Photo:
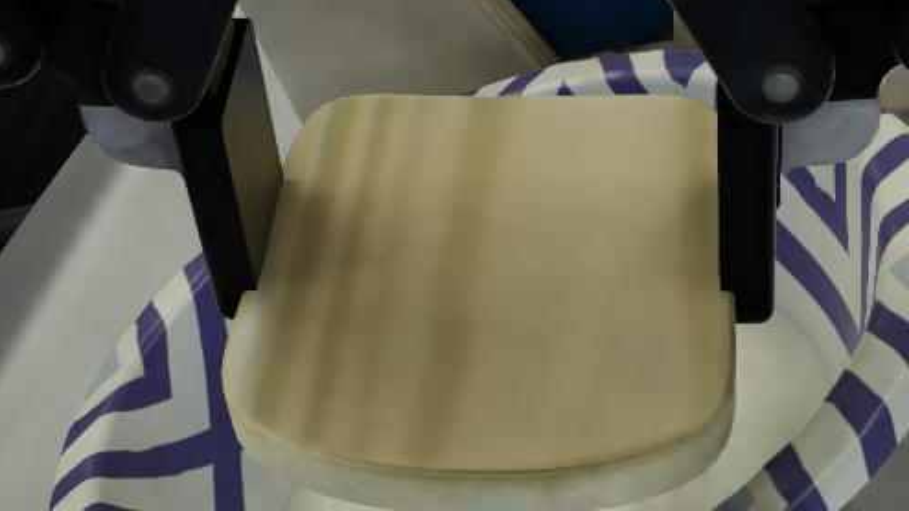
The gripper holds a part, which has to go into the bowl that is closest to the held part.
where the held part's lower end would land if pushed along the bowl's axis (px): [556, 434]
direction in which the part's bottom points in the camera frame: [0.10, 0.71, 0.70]
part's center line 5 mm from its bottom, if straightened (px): [478, 284]
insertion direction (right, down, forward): [0.40, 0.76, 0.52]
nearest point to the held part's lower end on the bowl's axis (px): [410, 211]
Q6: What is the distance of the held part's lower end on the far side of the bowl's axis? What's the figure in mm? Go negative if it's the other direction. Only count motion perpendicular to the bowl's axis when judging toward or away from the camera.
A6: -34.5
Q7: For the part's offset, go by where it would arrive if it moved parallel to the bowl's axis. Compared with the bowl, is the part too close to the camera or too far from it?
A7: Too close
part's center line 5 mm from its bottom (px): [490, 286]
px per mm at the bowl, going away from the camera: 3.6
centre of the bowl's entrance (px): [470, 326]
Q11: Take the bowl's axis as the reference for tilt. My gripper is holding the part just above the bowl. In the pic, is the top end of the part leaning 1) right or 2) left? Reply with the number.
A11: 1
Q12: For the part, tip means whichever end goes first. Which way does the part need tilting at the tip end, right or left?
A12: Right
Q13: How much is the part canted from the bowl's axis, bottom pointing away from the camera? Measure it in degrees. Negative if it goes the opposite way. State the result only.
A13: 15
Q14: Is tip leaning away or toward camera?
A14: away
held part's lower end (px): [493, 312]
